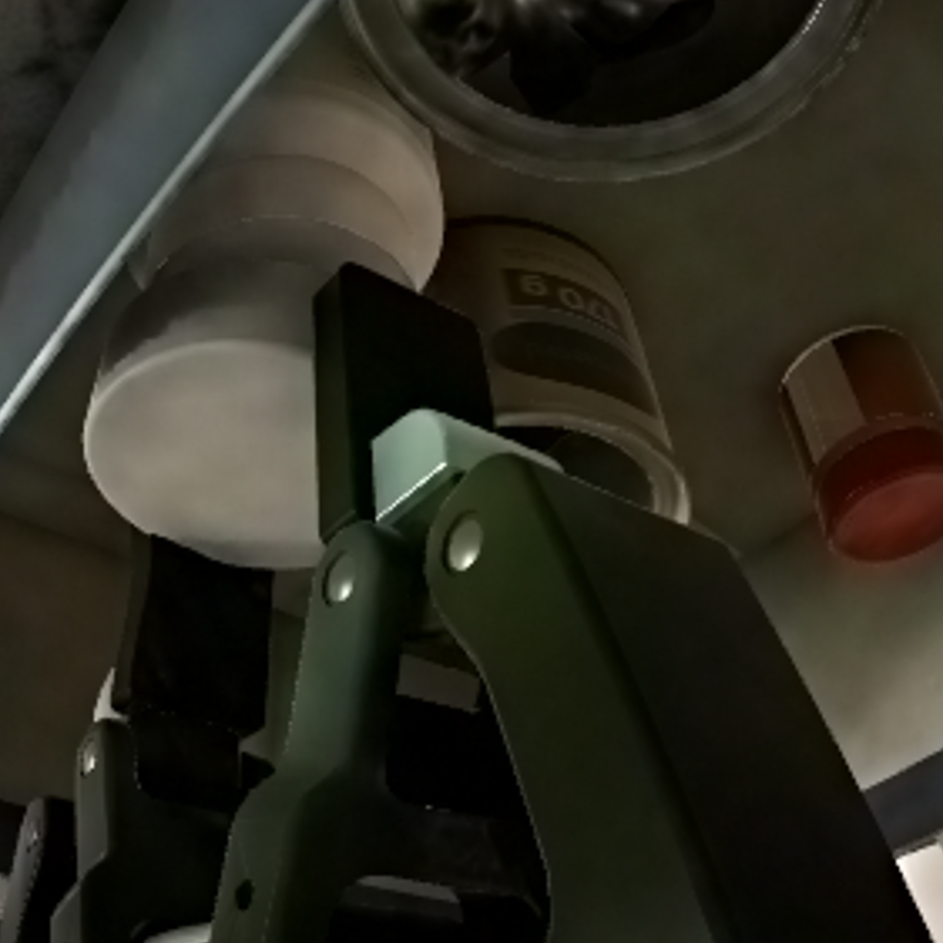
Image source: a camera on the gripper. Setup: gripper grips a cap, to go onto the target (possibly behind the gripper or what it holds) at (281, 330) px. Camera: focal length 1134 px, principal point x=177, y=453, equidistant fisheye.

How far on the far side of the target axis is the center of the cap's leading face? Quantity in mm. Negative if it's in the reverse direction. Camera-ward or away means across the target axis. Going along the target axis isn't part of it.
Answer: 2.9

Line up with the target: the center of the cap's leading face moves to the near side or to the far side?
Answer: near side

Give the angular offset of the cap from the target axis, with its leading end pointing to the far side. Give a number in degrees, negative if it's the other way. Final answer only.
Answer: -1

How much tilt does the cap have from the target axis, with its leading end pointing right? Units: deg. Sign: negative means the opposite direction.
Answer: 4

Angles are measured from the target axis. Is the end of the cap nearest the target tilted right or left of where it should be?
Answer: right
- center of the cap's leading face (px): x=267, y=385
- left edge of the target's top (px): x=137, y=329
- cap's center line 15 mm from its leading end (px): x=257, y=469
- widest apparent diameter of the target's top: 284 px
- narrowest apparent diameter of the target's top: 205 px
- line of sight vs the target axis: 44°
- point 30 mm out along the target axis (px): x=280, y=496
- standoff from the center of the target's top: 8.2 mm
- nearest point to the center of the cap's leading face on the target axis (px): x=281, y=371
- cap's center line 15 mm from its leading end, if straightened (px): x=266, y=469
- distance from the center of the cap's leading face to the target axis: 3.5 mm
